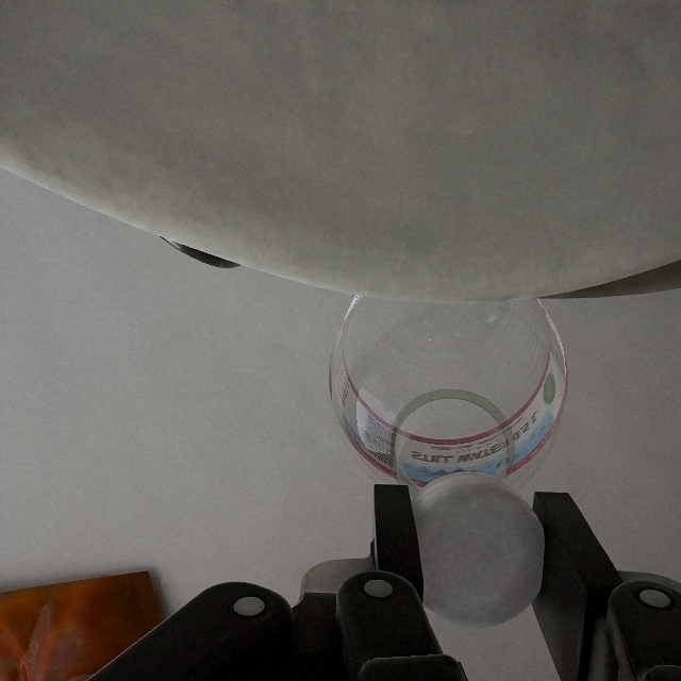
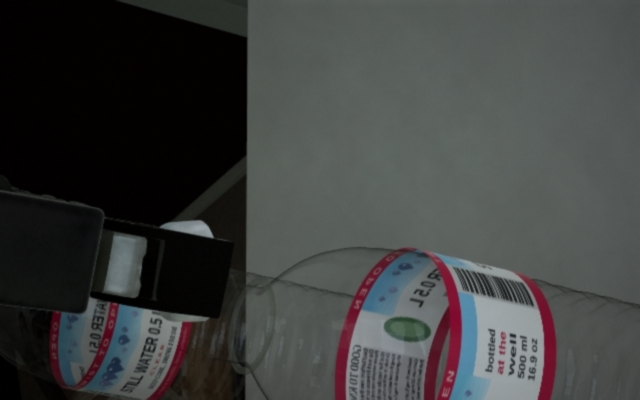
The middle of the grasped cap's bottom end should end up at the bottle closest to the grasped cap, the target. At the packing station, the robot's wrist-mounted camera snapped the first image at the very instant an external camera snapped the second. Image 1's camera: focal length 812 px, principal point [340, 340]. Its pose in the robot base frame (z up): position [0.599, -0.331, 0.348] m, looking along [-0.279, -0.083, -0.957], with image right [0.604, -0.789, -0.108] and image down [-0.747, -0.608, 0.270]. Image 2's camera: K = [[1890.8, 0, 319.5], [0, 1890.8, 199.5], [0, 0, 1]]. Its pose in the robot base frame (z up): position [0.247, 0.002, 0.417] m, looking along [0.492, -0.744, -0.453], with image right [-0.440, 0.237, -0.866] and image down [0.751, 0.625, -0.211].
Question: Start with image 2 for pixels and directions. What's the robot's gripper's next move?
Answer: Tilt the grasped cap's rear end 14° toward the top of the picture and 5° to the near side, pivoting on its leading end. Move the grasped cap 12.6 mm toward the bottom of the picture and 3.6 mm to the near side. Then guide it straight on.
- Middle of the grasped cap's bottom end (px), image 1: [467, 541]
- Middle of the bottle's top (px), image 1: [451, 470]
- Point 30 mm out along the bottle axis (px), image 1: [455, 546]
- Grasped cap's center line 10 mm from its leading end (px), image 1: [474, 556]
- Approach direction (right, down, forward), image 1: [0.11, -0.27, 0.96]
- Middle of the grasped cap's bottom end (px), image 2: [203, 270]
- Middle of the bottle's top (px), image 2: [217, 319]
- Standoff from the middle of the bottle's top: 5.9 mm
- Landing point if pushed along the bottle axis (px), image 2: [222, 274]
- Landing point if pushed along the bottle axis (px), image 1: [466, 527]
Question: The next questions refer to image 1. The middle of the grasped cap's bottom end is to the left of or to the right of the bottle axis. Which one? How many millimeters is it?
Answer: Right, 2.2 mm
